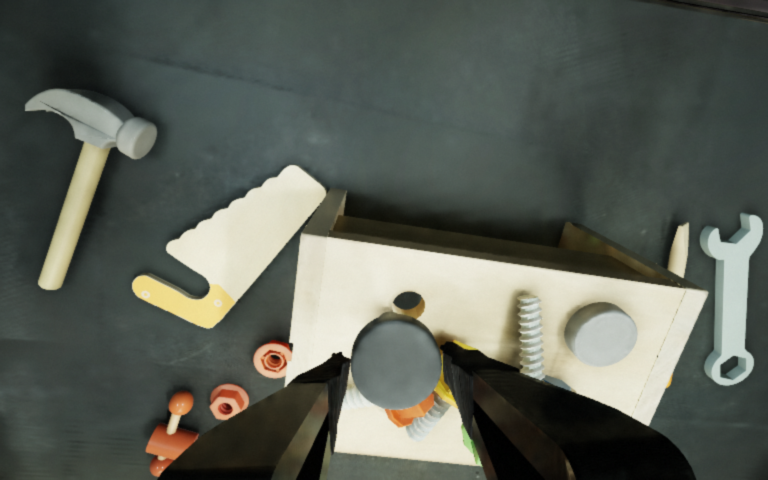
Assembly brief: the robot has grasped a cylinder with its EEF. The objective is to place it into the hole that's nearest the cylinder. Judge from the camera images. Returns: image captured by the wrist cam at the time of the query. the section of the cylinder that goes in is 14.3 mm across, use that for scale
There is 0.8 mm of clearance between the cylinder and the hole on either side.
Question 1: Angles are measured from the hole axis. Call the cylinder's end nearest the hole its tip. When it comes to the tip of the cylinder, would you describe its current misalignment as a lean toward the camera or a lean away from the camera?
Away

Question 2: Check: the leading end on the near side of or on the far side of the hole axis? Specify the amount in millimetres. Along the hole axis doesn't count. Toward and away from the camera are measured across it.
Far side, 6.3 mm

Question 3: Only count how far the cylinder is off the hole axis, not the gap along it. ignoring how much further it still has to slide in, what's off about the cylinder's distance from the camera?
it's too far

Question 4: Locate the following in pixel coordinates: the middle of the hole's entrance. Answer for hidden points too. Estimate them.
(408, 306)

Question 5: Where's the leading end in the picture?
(390, 325)

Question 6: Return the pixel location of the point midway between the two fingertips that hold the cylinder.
(395, 357)

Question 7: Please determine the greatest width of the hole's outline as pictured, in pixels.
33 px

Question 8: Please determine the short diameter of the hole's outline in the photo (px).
29 px

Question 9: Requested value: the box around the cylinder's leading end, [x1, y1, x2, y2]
[375, 311, 404, 339]

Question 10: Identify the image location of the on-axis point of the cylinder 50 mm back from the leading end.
(395, 361)

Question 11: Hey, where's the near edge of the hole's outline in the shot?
(406, 291)

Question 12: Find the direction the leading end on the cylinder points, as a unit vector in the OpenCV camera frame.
[-0.03, -0.04, 1.00]

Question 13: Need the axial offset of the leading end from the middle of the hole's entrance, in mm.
4.8 mm
